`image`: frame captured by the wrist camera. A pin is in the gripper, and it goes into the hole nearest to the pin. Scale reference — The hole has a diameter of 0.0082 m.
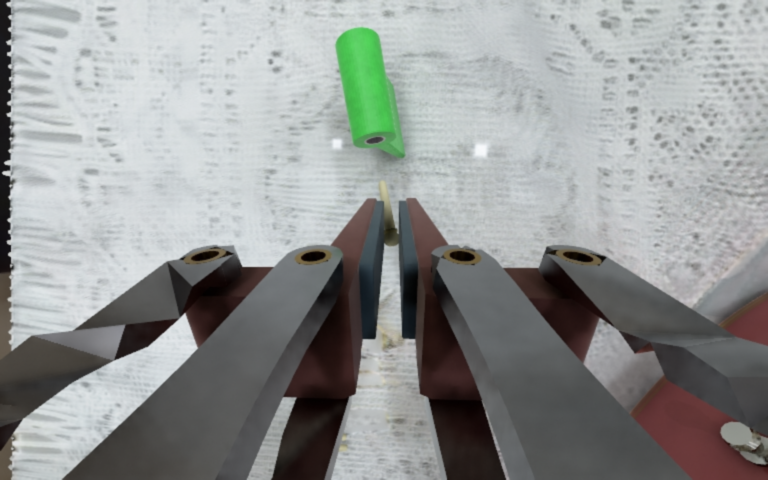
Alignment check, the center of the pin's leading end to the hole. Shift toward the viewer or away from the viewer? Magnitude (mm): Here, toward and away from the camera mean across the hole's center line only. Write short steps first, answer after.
Leading end at (382, 181), hole at (374, 140)
Gap along the axis ≈ 19.1 mm
Pushed straight in, it lands at (374, 139)
Its miss has a component of 1.4 px toward the viewer
Scale that way ≈ 0.74 px/mm
Offset = 1.4 / 0.74 = 1.9 mm
Final answer: 1.9 mm away
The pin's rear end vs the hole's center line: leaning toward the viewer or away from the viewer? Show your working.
If it were straight, the pin would be seen about 80° from end-on
It's seen about 67° from end-on
Its rear end leans 80 - 67 = 13° toward the viewer, so its leading end points away from the viewer
Final answer: toward
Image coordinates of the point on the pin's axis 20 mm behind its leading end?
(389, 223)
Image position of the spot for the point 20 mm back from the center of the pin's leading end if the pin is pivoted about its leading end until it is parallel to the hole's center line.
(389, 224)
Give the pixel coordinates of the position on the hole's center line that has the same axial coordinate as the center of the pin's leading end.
(382, 182)
